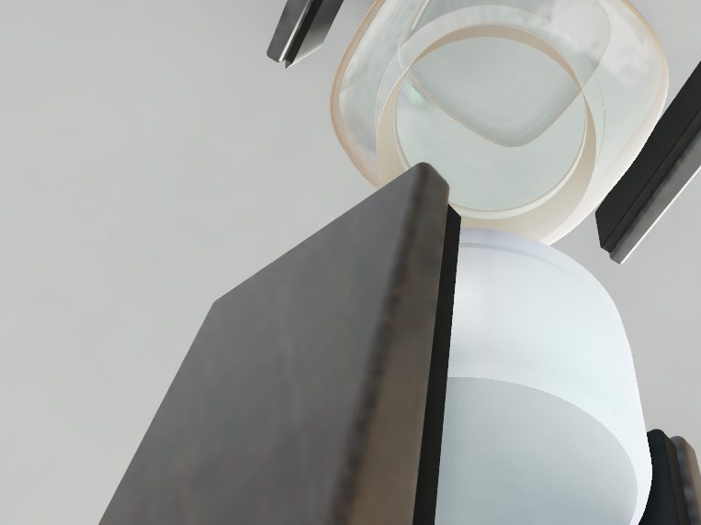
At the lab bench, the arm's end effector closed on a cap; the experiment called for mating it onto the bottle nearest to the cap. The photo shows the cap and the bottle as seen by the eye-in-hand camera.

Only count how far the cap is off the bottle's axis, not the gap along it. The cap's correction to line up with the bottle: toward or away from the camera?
Toward
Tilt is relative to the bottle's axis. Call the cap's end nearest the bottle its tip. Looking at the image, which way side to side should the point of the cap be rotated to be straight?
Right
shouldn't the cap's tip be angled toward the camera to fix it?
no
